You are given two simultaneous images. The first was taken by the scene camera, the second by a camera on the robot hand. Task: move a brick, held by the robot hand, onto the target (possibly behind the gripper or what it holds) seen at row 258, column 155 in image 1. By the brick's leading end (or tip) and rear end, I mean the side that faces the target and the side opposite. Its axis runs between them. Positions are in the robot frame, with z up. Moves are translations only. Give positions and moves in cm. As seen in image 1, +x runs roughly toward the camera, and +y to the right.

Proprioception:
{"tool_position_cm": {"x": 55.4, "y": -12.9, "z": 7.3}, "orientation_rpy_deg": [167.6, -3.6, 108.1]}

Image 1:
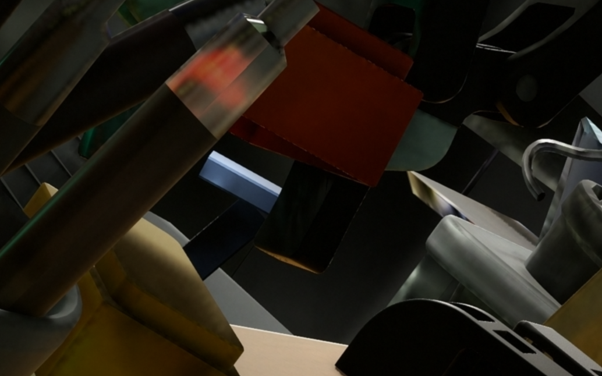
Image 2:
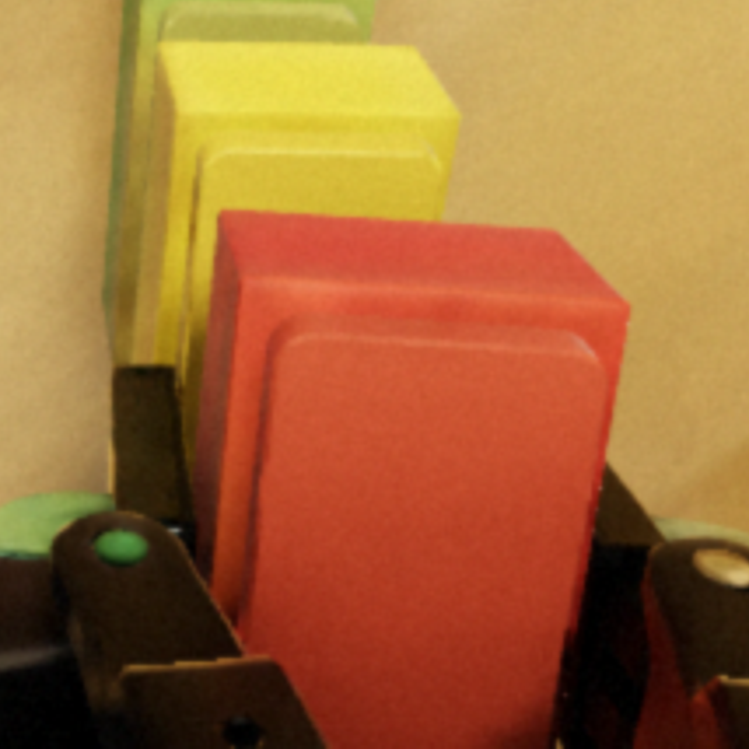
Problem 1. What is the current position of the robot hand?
{"x": 55.4, "y": -12.9, "z": 7.3}
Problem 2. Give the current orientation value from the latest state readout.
[167.6, -3.6, 108.1]
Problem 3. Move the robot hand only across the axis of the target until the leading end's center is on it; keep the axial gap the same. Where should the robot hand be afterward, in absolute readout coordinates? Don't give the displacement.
{"x": 55.7, "y": -12.8, "z": 7.3}
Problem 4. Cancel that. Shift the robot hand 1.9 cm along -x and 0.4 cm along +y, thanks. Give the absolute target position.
{"x": 53.5, "y": -12.5, "z": 7.3}
